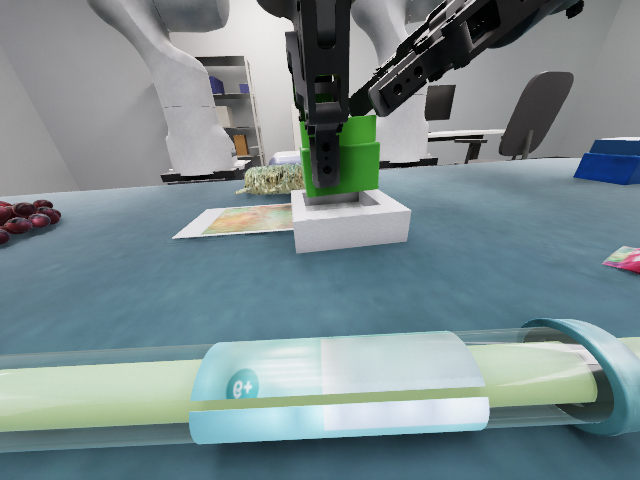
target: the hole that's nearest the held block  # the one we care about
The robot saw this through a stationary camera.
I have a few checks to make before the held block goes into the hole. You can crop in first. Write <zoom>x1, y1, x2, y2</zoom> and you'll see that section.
<zoom>260, 90, 410, 240</zoom>
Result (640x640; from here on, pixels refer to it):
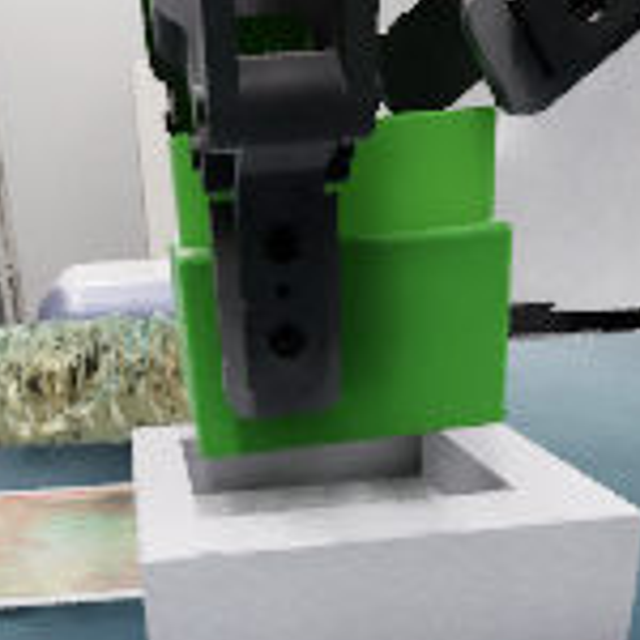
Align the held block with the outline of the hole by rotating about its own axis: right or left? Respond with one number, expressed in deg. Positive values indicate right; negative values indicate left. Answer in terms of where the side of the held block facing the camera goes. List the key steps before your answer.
Across its leading end, its midline runs from (191, 419) to (458, 388)
Matched to the hole, that would run from (191, 419) to (458, 387)
So it's rolled about 1° left
=> 1
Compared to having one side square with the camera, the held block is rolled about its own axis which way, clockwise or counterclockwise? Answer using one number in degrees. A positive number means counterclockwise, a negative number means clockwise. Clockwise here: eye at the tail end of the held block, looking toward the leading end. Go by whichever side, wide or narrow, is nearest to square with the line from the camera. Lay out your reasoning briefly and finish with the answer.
Across its leading end, its midline runs from (191, 419) to (458, 388)
Square to the camera, that would run from (192, 412) to (464, 393)
So it's rolled about 10° counterclockwise
=> 10
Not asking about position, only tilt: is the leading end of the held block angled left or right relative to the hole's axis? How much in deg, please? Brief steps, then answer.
Leading end at (326, 403)
10 mm back along its center line: (324, 359)
If it were straight, that would be at (325, 359)
The difference has a component of 1.4 px left
At about 4.43 px/mm, that's 1.4 / 4.43 = 0.3 mm
Its tail end leans asin(0.3 / 10) = 2° that way, so its leading end points right
=> right, 2°
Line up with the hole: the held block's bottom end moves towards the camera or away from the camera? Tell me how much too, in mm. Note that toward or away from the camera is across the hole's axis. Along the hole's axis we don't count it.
Unclear from this view: somewhere between 9.0 mm towards and 7.0 mm away. A closer look or another angle would help.
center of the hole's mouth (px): (327, 461)
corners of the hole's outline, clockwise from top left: (178, 438), (423, 417), (517, 490), (198, 519)
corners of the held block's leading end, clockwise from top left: (183, 388), (420, 361), (507, 423), (201, 459)
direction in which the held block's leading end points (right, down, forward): [0.08, 0.87, 0.48]
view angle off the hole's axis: 74°
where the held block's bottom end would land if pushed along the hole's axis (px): (327, 456)
